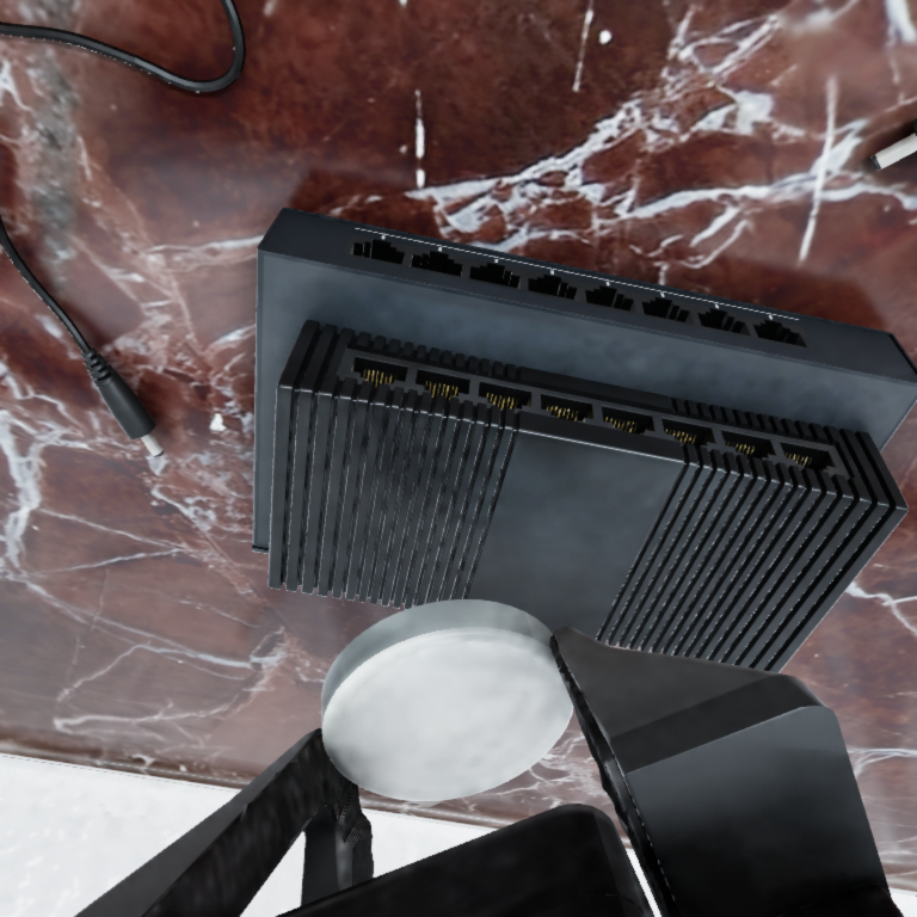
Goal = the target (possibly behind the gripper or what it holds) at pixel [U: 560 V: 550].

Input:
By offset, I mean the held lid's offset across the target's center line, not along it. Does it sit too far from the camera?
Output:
No.

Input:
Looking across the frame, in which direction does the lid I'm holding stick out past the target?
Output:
To the left.

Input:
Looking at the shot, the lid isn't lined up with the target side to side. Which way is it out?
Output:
Left

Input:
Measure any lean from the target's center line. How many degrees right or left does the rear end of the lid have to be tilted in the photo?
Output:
14.4° left.

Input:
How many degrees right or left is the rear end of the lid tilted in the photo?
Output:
14.4° right.

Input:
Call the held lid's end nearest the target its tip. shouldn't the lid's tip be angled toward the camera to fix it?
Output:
yes
